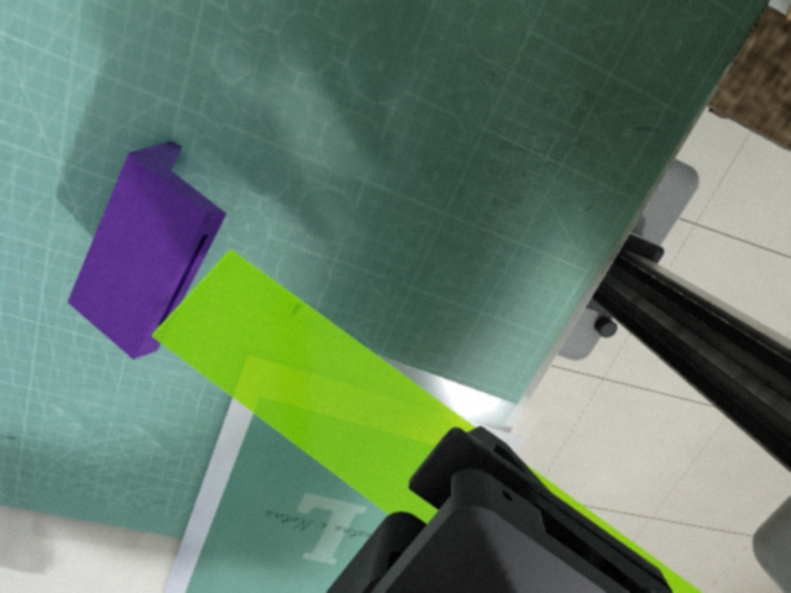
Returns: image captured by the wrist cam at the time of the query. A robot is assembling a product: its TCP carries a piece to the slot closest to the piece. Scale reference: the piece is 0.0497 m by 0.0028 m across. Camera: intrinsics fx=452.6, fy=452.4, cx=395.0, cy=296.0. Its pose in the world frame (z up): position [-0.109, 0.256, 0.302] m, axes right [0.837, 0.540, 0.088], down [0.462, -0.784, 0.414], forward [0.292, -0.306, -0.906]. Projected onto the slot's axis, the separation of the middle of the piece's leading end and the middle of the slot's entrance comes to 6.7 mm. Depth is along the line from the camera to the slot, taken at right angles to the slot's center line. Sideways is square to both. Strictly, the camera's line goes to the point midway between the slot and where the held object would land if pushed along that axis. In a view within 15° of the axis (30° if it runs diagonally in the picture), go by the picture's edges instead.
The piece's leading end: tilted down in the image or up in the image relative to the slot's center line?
down
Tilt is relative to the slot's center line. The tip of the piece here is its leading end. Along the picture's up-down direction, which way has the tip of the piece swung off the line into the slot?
Downward
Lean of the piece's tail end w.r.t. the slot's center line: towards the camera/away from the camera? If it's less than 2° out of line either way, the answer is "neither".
away
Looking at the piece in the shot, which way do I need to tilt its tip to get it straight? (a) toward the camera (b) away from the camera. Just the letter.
b
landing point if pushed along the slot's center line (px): (181, 282)
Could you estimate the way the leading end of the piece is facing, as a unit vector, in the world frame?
[-0.93, 0.00, -0.37]
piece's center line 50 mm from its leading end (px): (283, 358)
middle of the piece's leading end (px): (192, 291)
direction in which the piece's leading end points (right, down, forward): [-0.81, -0.58, 0.06]
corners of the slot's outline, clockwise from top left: (202, 234), (208, 234), (163, 324), (157, 326)
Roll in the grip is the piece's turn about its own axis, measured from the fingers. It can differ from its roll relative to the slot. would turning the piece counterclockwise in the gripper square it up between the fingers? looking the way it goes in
yes
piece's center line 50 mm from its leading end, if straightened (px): (278, 361)
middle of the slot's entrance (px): (182, 281)
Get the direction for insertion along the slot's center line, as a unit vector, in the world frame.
[-0.90, 0.00, -0.44]
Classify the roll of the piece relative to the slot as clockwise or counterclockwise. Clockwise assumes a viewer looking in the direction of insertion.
clockwise
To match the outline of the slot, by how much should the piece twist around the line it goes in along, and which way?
Anticlockwise, 34.3°.
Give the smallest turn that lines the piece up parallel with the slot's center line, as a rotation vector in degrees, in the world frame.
[0, -5, 0]
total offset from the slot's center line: 0.3 mm
